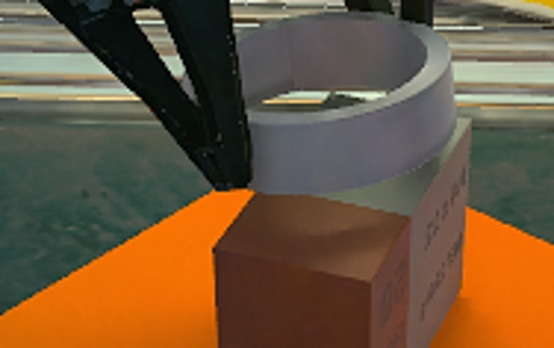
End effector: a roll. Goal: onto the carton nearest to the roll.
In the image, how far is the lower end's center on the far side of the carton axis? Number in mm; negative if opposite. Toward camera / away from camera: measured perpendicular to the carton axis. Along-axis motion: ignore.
+14.0
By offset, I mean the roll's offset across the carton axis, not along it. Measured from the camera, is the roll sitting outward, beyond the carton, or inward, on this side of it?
Outward
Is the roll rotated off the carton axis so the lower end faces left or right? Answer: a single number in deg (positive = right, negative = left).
+7
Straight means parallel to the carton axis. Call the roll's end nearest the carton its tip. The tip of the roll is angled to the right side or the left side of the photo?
It is angled to the right side.
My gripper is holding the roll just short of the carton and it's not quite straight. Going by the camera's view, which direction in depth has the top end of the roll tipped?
Away from the camera
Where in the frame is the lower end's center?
(324,132)
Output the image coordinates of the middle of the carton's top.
(348,179)
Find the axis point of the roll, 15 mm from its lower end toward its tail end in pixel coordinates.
(319,90)
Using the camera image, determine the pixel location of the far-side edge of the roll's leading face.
(326,78)
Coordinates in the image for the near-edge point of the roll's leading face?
(322,194)
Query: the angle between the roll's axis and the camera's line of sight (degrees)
65
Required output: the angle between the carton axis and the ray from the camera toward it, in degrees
58
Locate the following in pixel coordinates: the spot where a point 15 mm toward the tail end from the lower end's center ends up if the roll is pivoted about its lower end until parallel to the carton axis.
(324,91)
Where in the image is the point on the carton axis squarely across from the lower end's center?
(349,155)
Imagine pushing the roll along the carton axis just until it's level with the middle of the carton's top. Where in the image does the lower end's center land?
(324,156)
